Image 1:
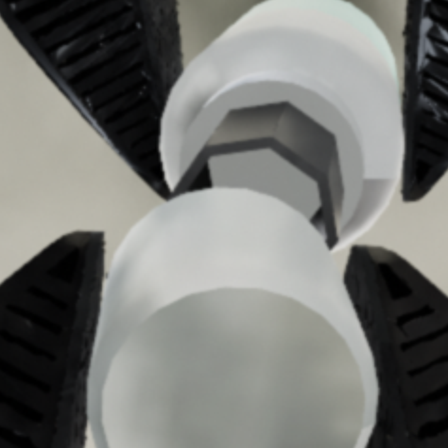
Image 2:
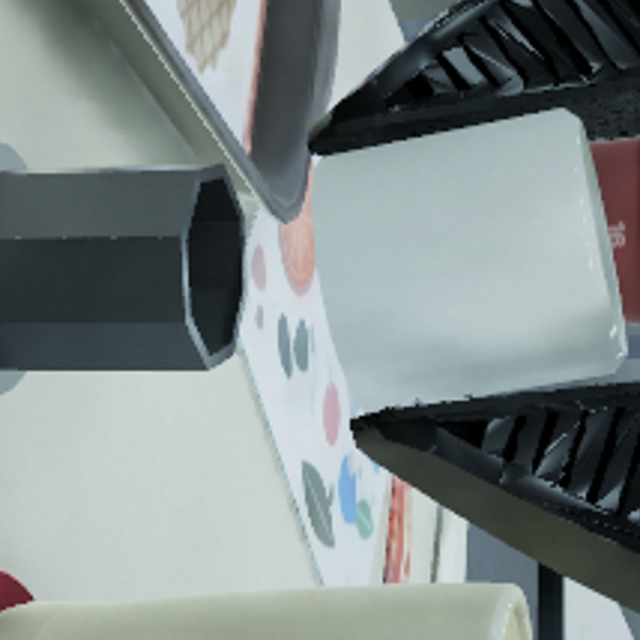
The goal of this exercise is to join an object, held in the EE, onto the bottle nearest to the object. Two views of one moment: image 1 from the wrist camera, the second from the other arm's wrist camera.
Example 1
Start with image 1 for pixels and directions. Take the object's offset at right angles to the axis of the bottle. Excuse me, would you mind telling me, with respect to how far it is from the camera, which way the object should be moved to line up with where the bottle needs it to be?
Nearer the camera

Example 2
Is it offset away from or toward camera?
Away

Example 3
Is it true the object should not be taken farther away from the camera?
Yes

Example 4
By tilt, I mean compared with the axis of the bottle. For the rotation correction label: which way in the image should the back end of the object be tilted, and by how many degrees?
Left, 10°
